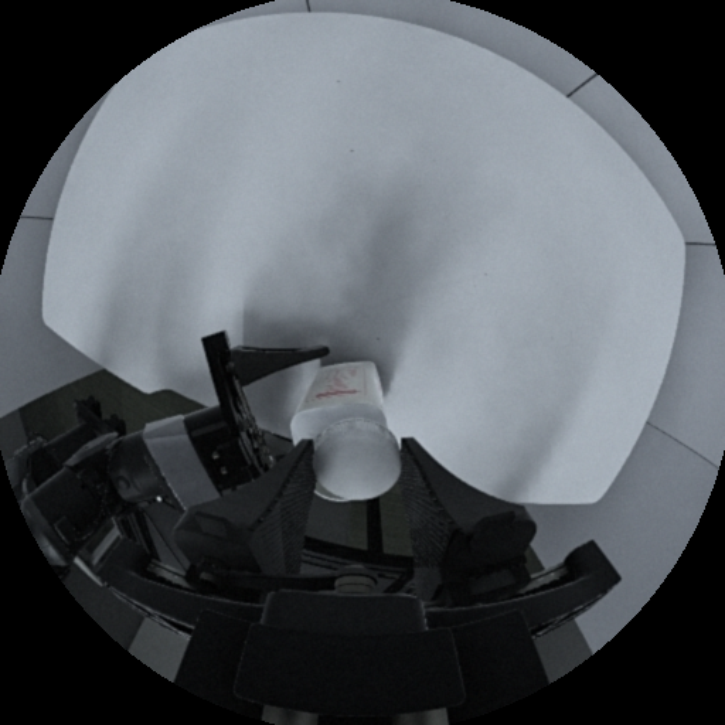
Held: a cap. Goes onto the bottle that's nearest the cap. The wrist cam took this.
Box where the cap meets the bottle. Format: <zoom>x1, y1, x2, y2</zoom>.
<zoom>280, 340, 480, 540</zoom>
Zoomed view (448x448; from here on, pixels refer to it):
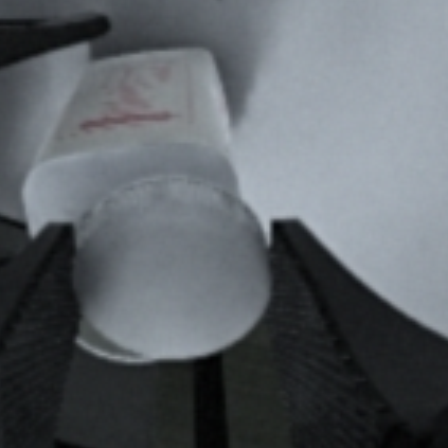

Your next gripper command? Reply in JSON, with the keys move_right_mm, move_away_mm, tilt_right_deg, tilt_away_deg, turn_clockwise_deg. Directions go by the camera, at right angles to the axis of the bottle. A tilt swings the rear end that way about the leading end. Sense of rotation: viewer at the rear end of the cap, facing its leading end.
{"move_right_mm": -8.6, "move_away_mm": 17.6, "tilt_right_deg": 0, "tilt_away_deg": 1, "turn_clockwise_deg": 0}
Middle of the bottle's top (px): (129,309)
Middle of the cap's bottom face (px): (173,258)
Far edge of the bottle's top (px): (127,362)
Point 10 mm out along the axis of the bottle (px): (126,339)
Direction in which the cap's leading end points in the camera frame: [-0.01, -0.23, 0.97]
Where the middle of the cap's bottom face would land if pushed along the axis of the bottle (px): (173,251)
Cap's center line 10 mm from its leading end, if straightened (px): (172,287)
